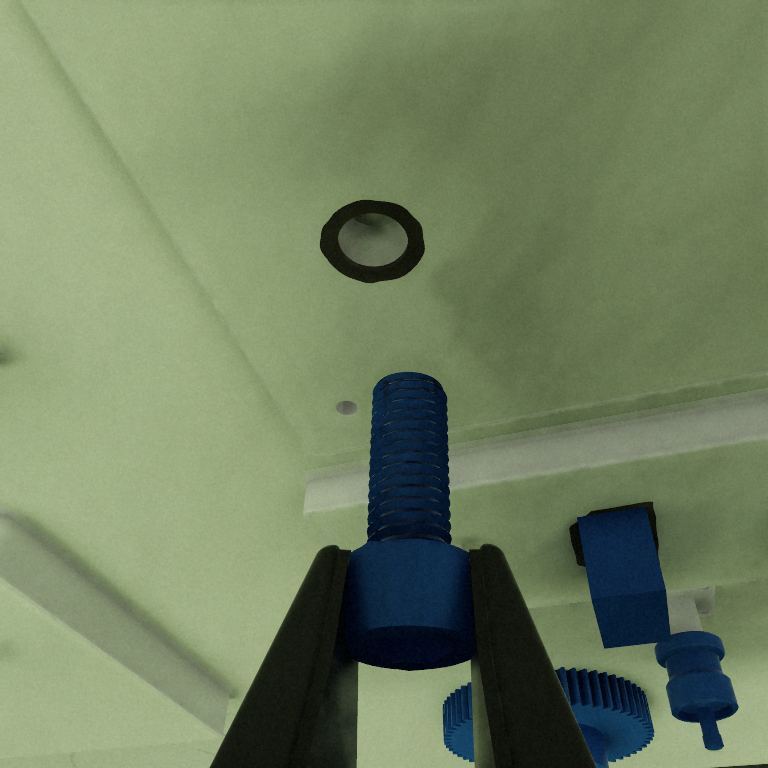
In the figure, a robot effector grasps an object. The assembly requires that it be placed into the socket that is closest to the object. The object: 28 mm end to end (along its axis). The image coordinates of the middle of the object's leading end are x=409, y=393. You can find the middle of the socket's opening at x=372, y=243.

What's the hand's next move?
Swing the object's back end 6° closer to the camera, pivoting on its leading end. Move the object 0.5 cm left and 0.6 cm closer to the camera. Then guide it straight in.
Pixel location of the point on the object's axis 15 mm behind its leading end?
x=410, y=515
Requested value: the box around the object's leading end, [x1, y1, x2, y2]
[372, 371, 447, 414]
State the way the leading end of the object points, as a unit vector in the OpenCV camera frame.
[0.02, -0.80, 0.60]
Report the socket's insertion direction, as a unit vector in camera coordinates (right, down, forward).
[0.02, -0.73, 0.68]
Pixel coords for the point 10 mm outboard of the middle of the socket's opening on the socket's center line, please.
x=370, y=295
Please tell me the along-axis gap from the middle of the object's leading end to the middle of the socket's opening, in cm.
2.0
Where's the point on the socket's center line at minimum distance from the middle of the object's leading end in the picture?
x=367, y=357
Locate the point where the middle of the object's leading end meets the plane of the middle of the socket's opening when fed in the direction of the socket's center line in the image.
x=409, y=278
